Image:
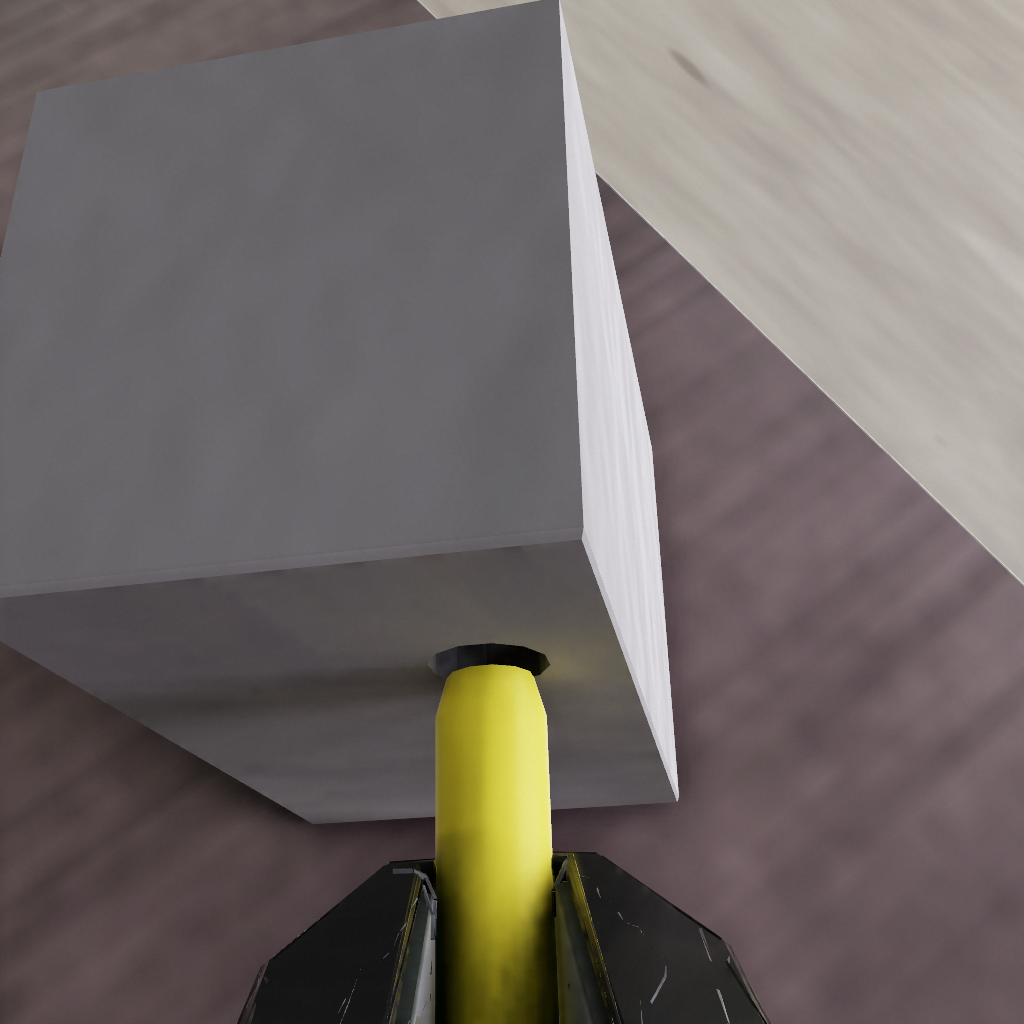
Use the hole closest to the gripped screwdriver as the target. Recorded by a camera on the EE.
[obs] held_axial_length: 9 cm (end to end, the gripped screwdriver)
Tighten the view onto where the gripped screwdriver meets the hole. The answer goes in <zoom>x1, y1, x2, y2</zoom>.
<zoom>140, 414, 750, 1024</zoom>
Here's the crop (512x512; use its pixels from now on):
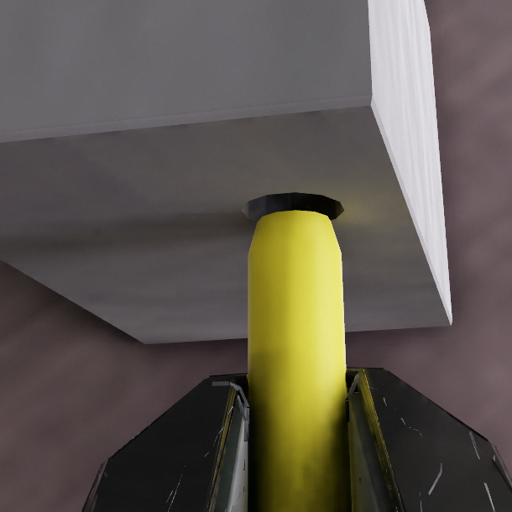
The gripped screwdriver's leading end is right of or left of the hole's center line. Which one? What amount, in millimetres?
right, 0.1 mm
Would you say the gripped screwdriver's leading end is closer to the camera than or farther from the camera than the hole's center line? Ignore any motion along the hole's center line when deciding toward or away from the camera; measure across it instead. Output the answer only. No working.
farther
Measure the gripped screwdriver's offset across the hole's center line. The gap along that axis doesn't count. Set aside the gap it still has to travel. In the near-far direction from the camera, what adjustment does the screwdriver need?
Move it nearer the camera.
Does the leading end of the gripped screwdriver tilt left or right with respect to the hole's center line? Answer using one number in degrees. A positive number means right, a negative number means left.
-1
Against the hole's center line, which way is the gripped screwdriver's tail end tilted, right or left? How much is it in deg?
right, 1°
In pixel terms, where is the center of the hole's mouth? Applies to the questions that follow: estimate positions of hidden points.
(292, 210)
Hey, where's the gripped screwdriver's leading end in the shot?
(294, 221)
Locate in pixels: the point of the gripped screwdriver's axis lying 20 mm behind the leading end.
(298, 455)
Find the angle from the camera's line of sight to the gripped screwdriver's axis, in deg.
72°
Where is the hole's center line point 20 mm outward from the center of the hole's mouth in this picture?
(294, 445)
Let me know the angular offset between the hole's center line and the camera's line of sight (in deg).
71°
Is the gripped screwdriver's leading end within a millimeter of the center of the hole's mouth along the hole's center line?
yes
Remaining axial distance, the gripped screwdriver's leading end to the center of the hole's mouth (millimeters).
0.5 mm
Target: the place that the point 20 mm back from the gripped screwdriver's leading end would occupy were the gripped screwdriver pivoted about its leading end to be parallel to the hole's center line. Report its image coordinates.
(295, 454)
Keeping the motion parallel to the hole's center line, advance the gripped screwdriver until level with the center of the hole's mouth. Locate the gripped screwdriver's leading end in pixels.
(294, 216)
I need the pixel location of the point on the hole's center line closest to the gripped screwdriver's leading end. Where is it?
(293, 215)
